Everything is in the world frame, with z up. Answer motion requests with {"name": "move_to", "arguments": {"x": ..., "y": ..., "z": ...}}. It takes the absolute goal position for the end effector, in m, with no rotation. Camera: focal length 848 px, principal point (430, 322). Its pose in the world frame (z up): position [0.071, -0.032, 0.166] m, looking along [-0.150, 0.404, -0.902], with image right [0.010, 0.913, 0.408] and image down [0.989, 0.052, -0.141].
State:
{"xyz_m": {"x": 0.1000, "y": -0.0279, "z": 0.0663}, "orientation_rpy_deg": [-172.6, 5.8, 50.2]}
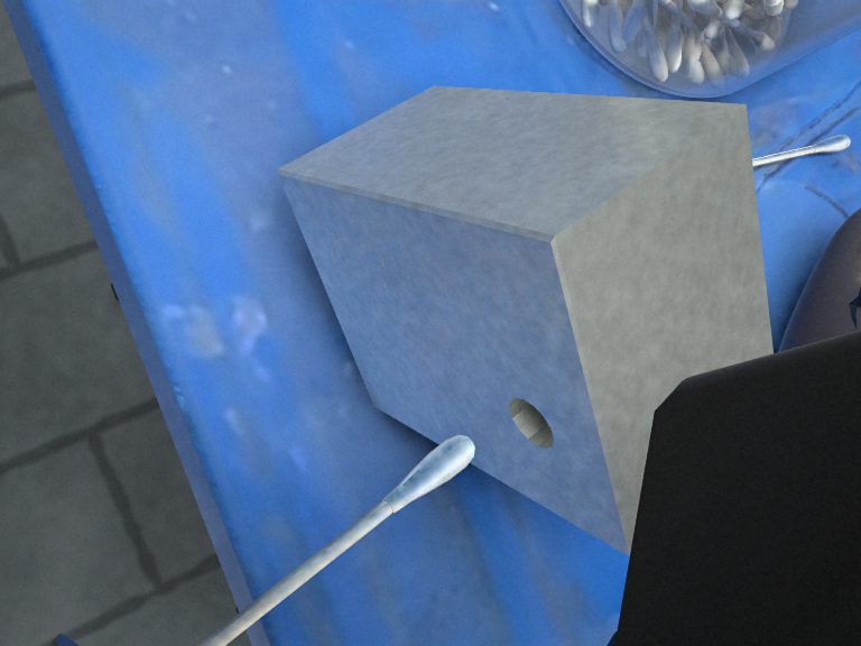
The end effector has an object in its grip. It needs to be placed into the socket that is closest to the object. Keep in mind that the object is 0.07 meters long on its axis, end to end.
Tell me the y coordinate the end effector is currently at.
-0.0279
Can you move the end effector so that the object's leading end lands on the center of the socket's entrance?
{"name": "move_to", "arguments": {"x": 0.0973, "y": -0.0160, "z": 0.0625}}
